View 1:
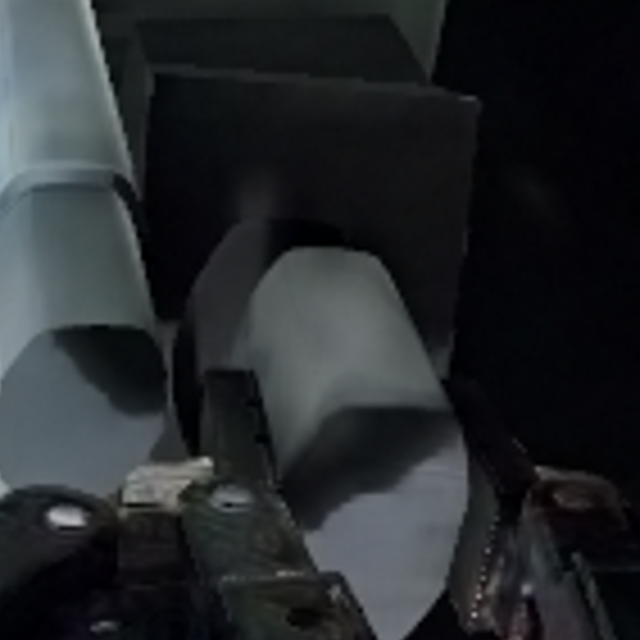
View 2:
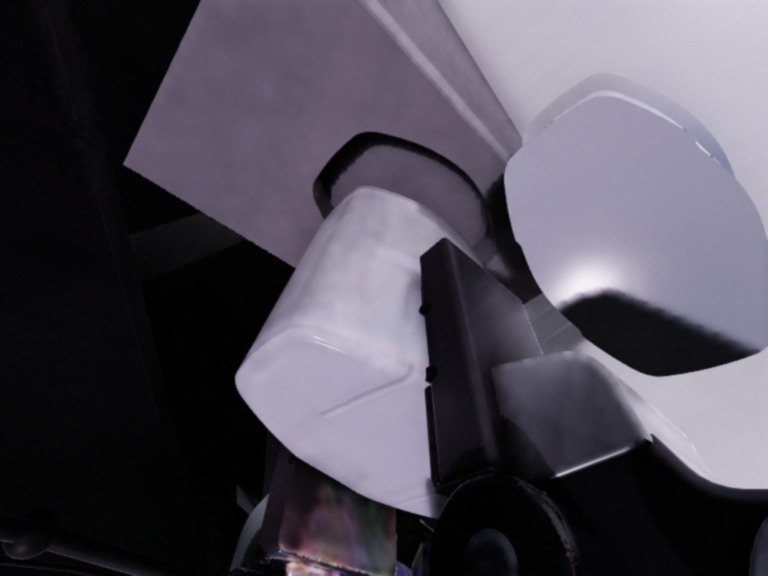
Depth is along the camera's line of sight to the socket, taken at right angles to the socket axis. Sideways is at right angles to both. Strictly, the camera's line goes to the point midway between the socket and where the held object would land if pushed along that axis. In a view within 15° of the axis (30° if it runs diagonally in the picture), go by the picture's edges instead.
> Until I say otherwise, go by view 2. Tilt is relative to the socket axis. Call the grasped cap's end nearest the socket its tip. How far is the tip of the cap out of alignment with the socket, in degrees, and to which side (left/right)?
9 degrees, right

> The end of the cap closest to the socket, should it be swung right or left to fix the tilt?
It should be swung left.

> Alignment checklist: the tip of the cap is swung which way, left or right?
right

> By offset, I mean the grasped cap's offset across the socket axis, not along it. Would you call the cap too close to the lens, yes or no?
No

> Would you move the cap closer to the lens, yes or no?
Yes

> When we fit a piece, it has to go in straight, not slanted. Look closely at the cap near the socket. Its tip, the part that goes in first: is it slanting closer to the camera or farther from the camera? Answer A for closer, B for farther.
B

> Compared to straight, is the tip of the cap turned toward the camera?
No

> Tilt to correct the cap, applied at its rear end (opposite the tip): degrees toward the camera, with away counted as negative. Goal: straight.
-9°

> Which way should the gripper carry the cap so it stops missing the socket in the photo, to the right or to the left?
It should carry it to the right.
